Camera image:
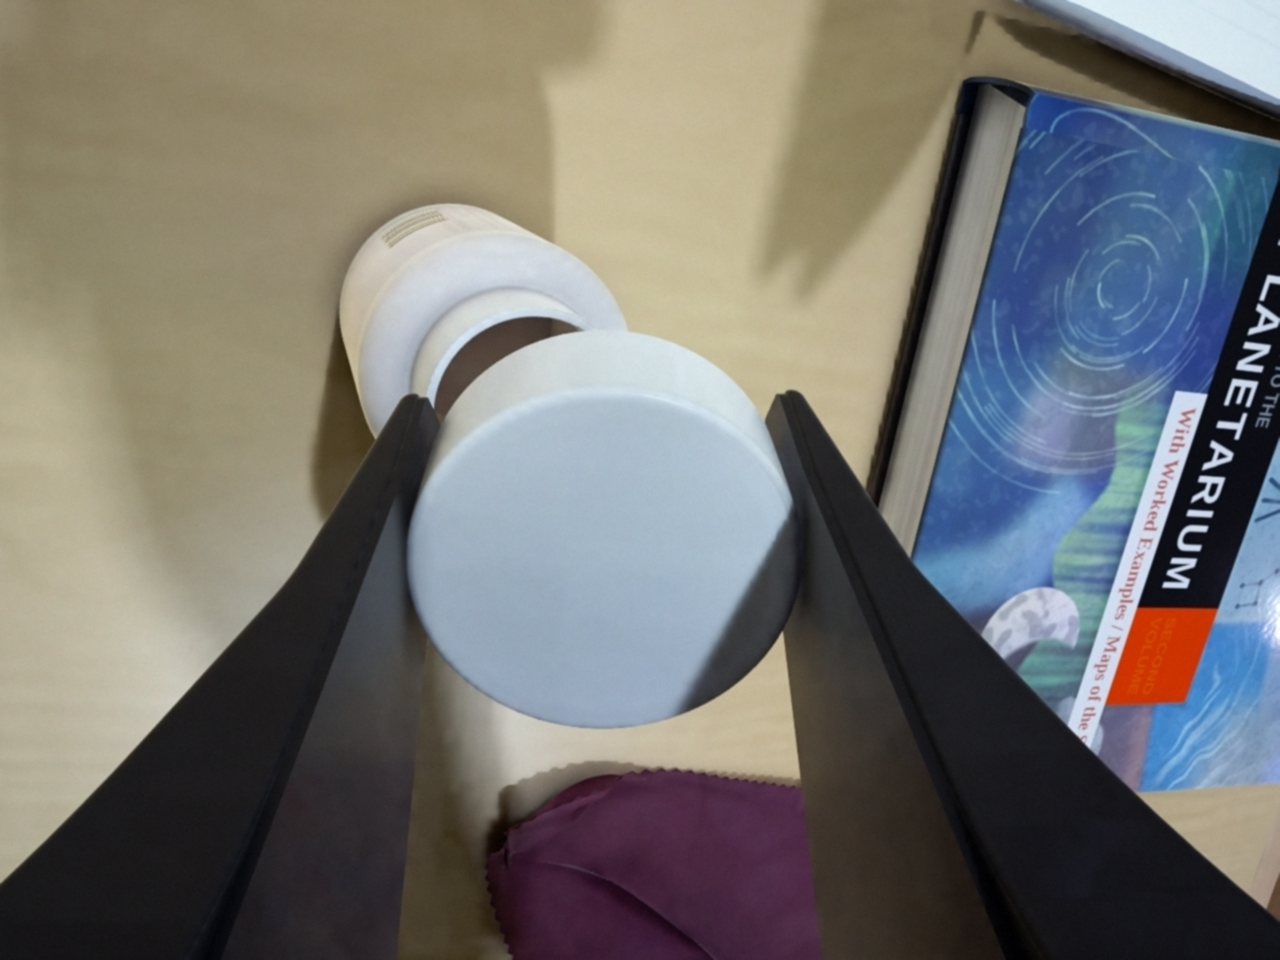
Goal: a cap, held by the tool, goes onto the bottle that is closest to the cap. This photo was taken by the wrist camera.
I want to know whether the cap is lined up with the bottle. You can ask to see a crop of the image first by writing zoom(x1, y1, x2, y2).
zoom(280, 170, 910, 800)
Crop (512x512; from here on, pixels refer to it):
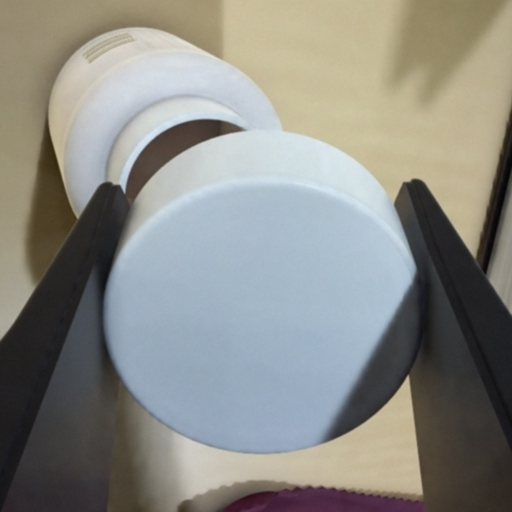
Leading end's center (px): [263, 266]
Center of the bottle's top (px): [204, 197]
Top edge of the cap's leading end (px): [261, 129]
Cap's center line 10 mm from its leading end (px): [264, 298]
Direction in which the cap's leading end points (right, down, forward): [-0.04, -0.44, 0.90]
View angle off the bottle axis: 20.1°
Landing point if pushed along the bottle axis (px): [207, 198]
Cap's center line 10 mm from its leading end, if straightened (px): [282, 290]

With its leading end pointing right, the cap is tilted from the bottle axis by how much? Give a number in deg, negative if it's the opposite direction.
15.6

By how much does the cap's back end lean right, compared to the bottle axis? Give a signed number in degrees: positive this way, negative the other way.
-15.6

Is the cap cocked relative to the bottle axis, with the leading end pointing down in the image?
No

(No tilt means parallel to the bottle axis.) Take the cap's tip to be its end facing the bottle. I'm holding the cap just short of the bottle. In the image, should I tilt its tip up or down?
Down
